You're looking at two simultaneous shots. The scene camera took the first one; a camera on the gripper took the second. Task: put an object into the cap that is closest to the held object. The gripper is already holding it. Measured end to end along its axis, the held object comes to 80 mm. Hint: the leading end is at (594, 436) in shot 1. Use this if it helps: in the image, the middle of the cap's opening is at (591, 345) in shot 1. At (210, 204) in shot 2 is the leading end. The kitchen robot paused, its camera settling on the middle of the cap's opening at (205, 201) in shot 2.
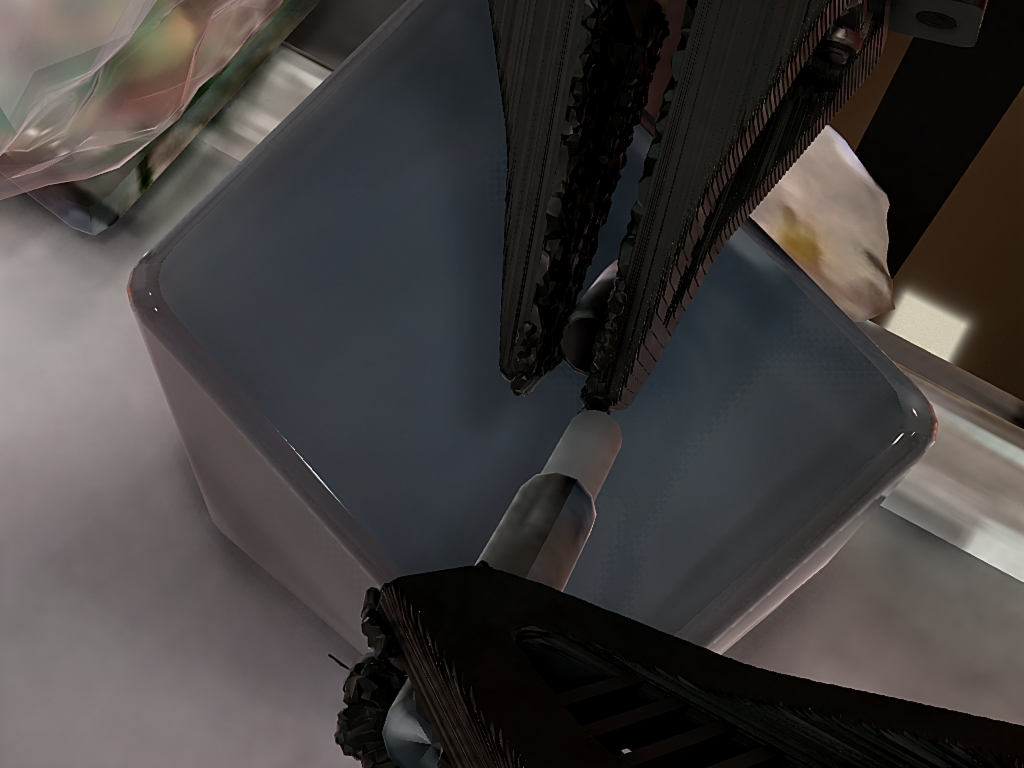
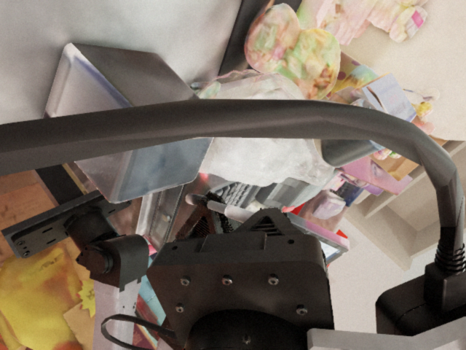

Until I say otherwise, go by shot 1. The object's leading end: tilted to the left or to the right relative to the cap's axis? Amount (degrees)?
left, 4°
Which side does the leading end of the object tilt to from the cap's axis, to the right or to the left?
left
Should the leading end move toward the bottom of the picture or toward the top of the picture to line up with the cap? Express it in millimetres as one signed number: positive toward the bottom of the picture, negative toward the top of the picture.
-6
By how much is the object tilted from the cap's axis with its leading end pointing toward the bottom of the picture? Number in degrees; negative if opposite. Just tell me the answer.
2
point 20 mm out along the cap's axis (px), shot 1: (553, 397)
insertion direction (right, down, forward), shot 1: [0.30, -0.38, 0.87]
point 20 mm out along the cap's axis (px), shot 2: (218, 204)
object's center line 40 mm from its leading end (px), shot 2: (242, 215)
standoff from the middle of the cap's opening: 18 mm
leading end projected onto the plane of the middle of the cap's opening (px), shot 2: (198, 201)
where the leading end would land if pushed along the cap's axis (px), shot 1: (625, 388)
